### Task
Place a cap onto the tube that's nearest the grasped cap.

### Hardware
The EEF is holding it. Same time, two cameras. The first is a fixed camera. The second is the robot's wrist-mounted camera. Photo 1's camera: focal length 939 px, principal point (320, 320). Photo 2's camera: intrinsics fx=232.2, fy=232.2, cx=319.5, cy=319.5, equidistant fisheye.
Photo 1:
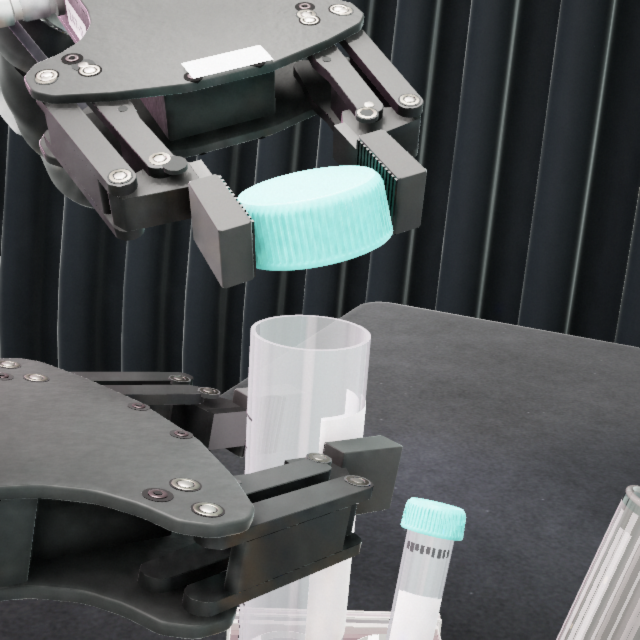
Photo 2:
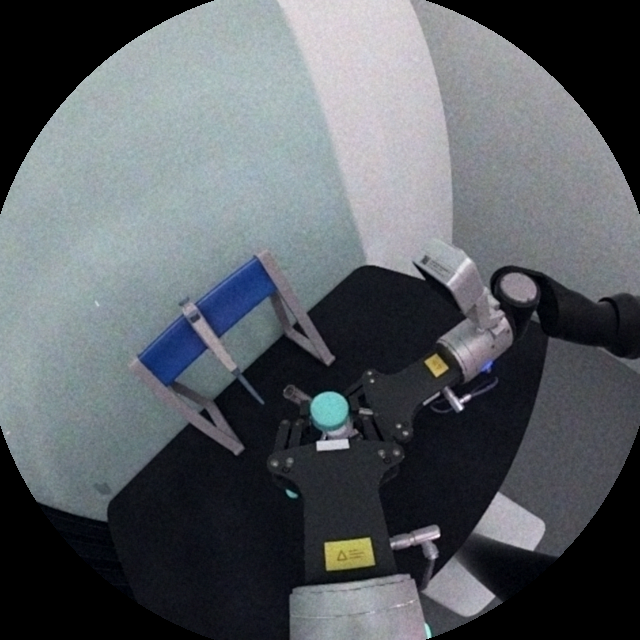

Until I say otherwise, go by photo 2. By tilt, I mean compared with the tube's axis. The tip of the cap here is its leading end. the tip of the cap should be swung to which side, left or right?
right
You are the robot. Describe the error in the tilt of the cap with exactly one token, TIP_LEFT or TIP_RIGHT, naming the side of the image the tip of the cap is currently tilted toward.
TIP_LEFT
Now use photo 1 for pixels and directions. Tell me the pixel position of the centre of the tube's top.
(310, 331)
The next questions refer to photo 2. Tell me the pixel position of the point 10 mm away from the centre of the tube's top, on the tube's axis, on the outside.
(331, 419)
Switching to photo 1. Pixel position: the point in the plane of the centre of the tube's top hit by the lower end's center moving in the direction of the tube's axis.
(312, 333)
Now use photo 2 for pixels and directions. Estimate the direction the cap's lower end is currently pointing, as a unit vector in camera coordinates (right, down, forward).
[0.03, 0.69, 0.73]
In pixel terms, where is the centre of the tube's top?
(334, 422)
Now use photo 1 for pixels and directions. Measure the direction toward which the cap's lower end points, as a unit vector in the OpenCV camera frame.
[0.18, 0.92, 0.35]
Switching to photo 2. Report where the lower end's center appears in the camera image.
(329, 413)
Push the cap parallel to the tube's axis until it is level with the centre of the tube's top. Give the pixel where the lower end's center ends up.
(334, 421)
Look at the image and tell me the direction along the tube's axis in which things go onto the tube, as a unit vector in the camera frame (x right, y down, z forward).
[0.28, 0.67, 0.68]
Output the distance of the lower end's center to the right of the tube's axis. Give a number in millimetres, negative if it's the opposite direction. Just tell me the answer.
0.3
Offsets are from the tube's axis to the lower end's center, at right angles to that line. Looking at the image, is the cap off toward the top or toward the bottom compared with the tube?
It's off toward the top of the image.
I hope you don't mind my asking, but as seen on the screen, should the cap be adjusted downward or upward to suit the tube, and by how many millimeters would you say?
Downward, 1.7 mm
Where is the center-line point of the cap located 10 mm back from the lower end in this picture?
(329, 410)
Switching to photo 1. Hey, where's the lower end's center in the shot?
(317, 244)
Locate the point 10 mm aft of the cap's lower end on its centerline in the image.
(309, 201)
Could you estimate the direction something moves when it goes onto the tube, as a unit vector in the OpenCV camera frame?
[-0.06, 0.96, 0.29]
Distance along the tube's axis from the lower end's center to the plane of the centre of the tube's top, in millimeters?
21.1 mm
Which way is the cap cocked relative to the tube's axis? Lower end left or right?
Right
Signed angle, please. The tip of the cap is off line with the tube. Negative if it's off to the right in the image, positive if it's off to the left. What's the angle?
-13.8°
